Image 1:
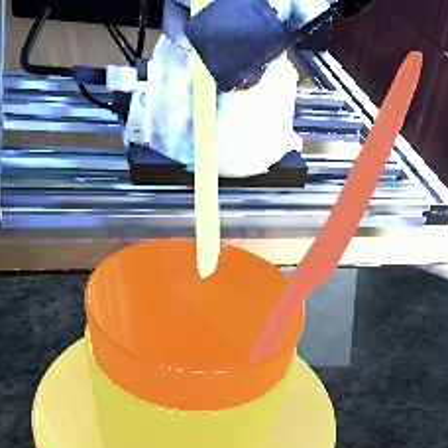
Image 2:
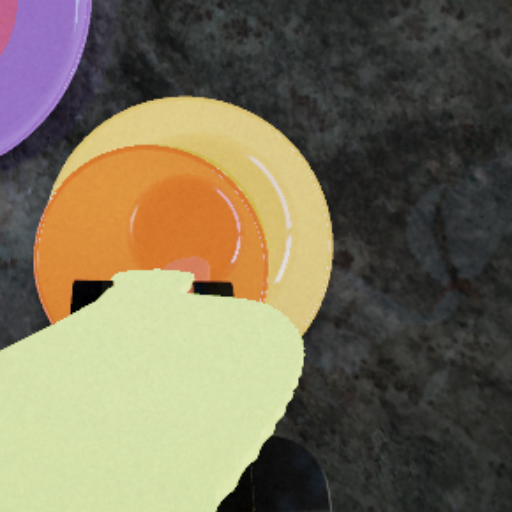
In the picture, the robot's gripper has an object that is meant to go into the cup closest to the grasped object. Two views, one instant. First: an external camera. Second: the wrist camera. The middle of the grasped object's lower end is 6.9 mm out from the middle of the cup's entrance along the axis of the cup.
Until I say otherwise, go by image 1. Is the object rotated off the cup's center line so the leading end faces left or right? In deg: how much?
right, 7.6 degrees

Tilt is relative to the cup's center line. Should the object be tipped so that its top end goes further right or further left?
right

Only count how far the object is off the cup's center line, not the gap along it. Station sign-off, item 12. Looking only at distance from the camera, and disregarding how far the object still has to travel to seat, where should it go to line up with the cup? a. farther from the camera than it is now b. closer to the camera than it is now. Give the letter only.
b

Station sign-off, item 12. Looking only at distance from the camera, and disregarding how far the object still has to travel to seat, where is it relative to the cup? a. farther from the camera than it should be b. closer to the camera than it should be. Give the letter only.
a

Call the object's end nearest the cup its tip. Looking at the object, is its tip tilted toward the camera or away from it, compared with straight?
toward

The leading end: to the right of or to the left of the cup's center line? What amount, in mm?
right, 2.1 mm

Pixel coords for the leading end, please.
(206, 275)

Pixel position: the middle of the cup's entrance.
(198, 298)

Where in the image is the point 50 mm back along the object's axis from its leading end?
(201, 127)

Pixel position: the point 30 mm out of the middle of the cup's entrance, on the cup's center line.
(206, 223)

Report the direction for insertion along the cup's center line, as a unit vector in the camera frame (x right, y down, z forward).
[-0.16, 0.75, 0.64]

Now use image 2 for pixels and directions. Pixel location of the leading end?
(156, 275)

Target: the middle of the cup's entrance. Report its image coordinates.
(147, 265)

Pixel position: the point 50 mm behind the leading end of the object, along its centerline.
(151, 283)

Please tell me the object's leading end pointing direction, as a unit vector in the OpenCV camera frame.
[-0.01, 0.13, 0.99]

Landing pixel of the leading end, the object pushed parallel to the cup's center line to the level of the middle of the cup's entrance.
(161, 270)

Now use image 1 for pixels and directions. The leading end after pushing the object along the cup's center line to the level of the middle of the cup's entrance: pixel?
(205, 291)
